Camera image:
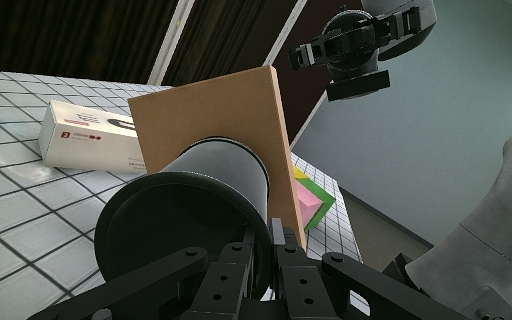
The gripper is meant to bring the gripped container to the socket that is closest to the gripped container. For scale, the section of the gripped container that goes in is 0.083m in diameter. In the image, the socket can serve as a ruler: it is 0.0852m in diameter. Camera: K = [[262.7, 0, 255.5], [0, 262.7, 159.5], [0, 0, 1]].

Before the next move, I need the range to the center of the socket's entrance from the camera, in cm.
23.7 cm

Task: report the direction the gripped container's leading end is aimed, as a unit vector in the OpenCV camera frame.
[0.05, -0.28, 0.96]

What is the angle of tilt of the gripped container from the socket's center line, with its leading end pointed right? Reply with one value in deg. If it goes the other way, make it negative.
-9

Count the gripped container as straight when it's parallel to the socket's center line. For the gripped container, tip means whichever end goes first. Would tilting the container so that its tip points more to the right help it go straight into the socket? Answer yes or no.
yes

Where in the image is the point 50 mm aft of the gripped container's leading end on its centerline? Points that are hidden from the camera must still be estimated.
[206, 214]

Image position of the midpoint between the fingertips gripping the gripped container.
[264, 238]

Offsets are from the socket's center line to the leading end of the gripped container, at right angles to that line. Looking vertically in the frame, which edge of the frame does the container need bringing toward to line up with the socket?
The bottom edge

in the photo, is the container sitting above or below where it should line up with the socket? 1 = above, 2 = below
1

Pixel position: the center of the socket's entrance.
[219, 183]

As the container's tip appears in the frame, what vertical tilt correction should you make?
Tip tilted down

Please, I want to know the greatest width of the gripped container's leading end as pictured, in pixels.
99 px

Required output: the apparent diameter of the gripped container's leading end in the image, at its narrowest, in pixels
90 px

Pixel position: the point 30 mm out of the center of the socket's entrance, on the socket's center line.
[206, 195]

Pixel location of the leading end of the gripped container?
[220, 186]

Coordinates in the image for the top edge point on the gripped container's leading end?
[217, 137]

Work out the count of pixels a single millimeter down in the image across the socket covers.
1.1
